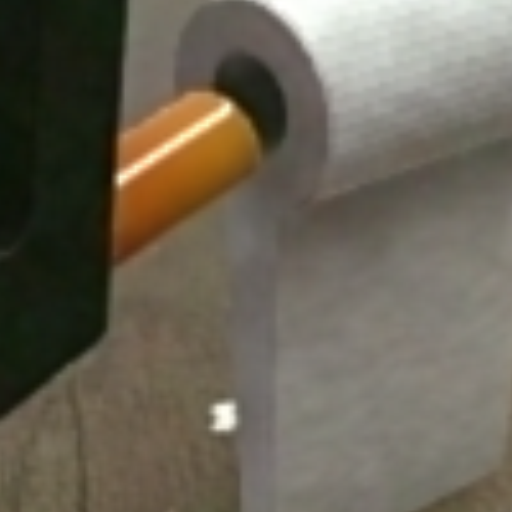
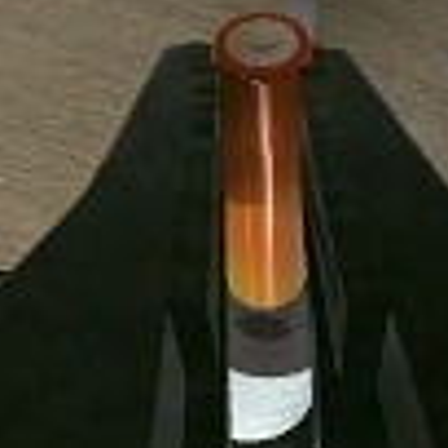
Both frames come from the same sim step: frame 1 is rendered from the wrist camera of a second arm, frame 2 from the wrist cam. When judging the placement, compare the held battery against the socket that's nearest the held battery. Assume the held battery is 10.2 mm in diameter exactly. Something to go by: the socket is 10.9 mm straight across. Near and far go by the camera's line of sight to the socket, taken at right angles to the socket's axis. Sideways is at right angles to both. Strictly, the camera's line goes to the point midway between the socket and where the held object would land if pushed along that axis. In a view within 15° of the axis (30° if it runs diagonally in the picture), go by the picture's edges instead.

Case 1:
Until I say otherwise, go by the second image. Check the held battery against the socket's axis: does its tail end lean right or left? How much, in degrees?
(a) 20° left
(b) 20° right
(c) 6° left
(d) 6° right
c
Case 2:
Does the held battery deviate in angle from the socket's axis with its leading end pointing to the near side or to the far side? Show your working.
If it were straight, the held battery would be seen about 23° from end-on
It's seen about 33° from end-on
Its tail end leans 33 - 23 = 10° to the far side, so its leading end points to the near side
Answer: Near side
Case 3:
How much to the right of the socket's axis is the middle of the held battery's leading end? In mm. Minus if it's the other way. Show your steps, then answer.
Leading end at (265, 279), socket at (267, 301)
Gap along the axis ≈ 3.5 mm
Pushed straight in, it lands at (263, 289)
Its miss has a component of 6.0 px left
Scale that way ≈ 7.26 px/mm
Offset = 6.0 / 7.26 = 0.8 mm
Answer: -0.8
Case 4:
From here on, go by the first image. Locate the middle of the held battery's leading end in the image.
(223, 133)
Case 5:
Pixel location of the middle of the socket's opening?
(248, 104)
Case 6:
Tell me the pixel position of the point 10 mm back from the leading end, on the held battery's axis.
(145, 184)
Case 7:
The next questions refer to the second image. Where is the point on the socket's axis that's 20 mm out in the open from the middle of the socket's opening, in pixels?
(280, 241)
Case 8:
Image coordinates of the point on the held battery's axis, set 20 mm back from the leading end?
(264, 187)
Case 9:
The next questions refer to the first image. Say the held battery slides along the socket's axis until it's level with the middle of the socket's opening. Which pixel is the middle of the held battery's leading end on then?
(253, 123)
